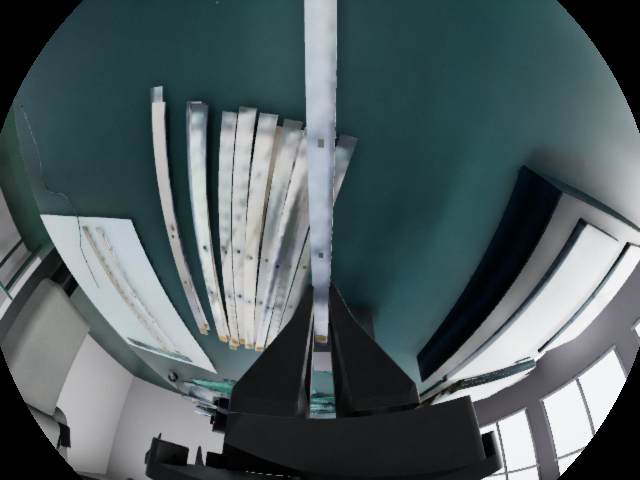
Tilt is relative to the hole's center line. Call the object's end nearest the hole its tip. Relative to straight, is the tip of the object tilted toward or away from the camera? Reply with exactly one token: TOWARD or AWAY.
AWAY
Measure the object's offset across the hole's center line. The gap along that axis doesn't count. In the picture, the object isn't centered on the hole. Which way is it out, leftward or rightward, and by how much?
Leftward, 3.8 mm
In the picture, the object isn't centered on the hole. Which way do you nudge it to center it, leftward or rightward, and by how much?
Rightward, 3.8 mm
